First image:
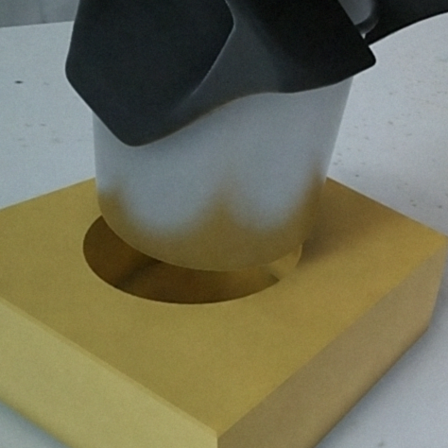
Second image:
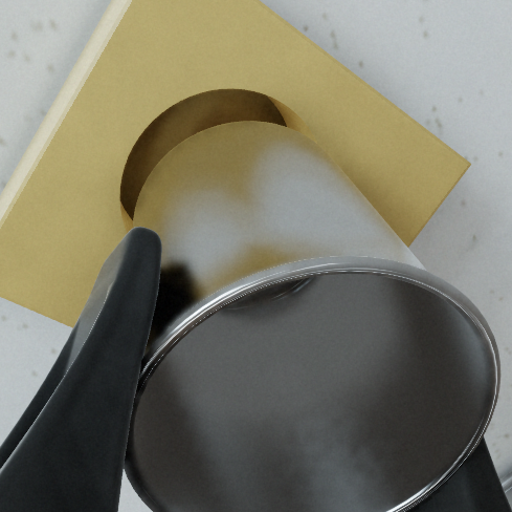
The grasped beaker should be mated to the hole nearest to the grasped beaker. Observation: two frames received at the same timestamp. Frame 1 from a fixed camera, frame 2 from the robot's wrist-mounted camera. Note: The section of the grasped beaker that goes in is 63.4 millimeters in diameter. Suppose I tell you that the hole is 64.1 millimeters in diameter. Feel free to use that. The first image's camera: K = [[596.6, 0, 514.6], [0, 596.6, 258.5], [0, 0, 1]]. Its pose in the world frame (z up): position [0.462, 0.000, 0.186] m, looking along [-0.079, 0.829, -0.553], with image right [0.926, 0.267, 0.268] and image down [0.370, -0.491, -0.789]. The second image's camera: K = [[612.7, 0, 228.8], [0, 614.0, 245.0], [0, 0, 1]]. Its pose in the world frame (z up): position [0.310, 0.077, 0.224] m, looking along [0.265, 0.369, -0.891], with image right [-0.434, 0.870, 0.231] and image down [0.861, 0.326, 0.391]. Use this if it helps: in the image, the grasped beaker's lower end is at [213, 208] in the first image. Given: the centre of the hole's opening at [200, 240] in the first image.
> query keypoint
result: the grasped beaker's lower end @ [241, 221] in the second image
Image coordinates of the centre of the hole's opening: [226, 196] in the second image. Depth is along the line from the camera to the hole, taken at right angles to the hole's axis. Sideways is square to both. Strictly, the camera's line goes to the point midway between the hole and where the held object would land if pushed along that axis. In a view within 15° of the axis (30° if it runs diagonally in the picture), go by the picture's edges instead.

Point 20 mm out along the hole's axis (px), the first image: [199, 189]
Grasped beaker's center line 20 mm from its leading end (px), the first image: [219, 158]
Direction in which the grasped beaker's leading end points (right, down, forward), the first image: [-0.38, 0.72, 0.58]
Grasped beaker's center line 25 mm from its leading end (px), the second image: [257, 266]
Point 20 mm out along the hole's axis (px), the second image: [243, 219]
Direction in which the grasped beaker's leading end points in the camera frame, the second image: [-0.15, -0.49, 0.86]
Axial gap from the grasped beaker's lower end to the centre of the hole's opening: 12 mm
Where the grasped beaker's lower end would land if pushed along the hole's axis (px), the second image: [231, 207]
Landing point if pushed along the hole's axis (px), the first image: [213, 238]

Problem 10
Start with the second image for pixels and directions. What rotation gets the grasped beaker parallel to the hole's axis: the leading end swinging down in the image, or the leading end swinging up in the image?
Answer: Down

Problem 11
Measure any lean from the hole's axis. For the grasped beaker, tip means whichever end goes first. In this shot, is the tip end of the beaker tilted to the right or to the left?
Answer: It's tilted to the right.

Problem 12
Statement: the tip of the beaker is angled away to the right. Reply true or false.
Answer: true

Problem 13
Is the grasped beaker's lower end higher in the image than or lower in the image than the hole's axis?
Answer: Lower

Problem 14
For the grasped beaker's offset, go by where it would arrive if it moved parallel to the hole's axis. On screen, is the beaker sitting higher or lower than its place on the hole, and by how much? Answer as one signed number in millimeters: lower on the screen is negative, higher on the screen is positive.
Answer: -4 mm

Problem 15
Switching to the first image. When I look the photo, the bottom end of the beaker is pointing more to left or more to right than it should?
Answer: left
